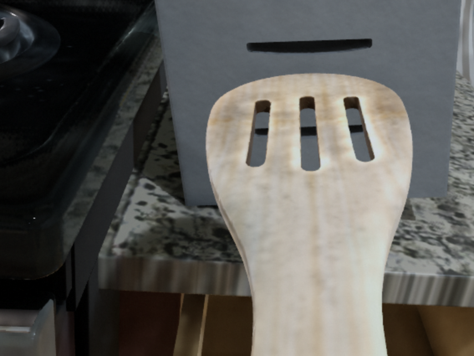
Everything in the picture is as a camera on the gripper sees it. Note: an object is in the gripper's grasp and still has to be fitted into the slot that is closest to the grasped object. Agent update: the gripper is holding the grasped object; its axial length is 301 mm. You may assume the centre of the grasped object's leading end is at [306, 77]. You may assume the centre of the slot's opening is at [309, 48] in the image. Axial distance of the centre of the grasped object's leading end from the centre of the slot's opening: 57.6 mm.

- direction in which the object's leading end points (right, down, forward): [-0.03, -0.38, 0.92]
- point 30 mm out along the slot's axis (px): [310, 69]
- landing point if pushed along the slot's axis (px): [306, 34]

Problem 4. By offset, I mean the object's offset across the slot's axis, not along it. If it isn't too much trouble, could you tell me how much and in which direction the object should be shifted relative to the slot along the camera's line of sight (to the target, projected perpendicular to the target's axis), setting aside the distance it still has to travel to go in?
6.5 mm away from the camera

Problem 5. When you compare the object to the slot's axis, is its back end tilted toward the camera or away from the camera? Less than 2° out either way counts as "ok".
ok

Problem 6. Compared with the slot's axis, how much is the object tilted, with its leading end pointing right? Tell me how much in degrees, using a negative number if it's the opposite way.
-1
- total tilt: 2°
